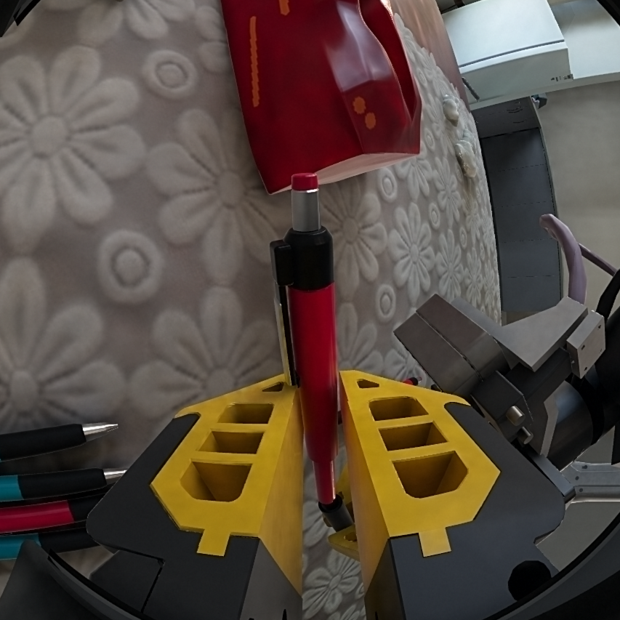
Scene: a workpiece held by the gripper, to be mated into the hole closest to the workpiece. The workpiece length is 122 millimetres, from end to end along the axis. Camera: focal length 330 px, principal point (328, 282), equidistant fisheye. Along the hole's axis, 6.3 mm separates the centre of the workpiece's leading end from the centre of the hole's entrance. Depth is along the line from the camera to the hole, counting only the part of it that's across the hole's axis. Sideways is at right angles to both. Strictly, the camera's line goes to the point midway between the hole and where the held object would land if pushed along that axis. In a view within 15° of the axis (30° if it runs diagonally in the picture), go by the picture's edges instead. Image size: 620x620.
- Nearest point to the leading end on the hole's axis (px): (326, 496)

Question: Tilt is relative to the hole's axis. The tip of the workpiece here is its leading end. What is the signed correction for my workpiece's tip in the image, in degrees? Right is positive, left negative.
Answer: 10°

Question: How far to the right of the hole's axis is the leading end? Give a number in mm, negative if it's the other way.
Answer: 0.0
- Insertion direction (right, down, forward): [0.24, 0.88, 0.40]

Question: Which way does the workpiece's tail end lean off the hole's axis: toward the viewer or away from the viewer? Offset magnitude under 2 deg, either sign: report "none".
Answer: Toward

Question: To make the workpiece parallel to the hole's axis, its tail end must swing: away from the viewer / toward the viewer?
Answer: Away
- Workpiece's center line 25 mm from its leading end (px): (323, 466)
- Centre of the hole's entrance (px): (330, 502)
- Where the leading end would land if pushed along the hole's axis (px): (330, 502)

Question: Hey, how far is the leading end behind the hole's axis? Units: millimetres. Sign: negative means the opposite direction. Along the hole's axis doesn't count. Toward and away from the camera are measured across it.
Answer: 0.0
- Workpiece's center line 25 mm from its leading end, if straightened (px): (309, 465)
